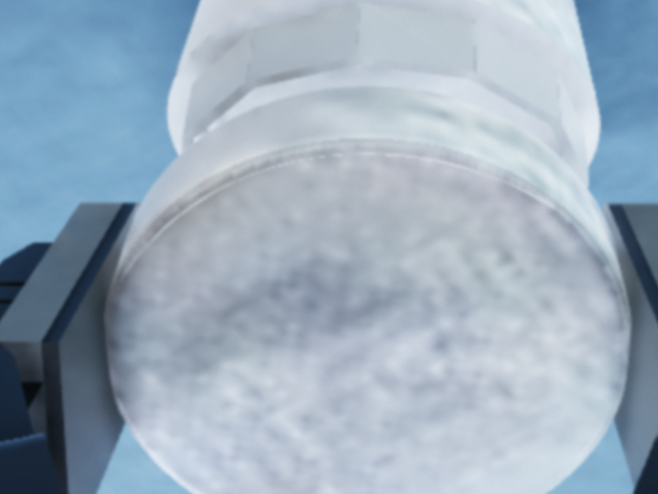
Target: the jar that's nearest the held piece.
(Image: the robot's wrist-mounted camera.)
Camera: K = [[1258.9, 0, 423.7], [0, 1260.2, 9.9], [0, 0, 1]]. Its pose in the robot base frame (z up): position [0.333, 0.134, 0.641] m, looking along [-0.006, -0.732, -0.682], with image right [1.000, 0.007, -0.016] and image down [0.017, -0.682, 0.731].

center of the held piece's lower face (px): (371, 294)
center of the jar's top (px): (381, 191)
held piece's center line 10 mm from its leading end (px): (368, 355)
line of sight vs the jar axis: 55 degrees
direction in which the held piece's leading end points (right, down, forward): [-0.01, -0.45, 0.89]
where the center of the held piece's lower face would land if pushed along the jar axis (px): (376, 190)
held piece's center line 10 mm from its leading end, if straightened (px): (367, 375)
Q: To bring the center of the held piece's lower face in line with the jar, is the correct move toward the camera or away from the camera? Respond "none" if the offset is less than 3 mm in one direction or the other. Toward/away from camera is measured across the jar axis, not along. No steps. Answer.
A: none
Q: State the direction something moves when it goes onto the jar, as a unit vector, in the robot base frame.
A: [0.00, 0.00, -1.00]
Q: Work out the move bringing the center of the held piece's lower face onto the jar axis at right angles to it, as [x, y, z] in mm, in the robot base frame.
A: [0.7, -0.1, 0.0]
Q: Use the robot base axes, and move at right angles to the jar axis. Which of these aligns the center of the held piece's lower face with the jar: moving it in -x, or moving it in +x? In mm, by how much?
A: 0.7 mm +x
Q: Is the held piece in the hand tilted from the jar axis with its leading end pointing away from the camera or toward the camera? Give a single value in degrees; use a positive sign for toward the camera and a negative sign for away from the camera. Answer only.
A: -20
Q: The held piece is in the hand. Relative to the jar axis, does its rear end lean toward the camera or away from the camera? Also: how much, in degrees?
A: 20 degrees toward
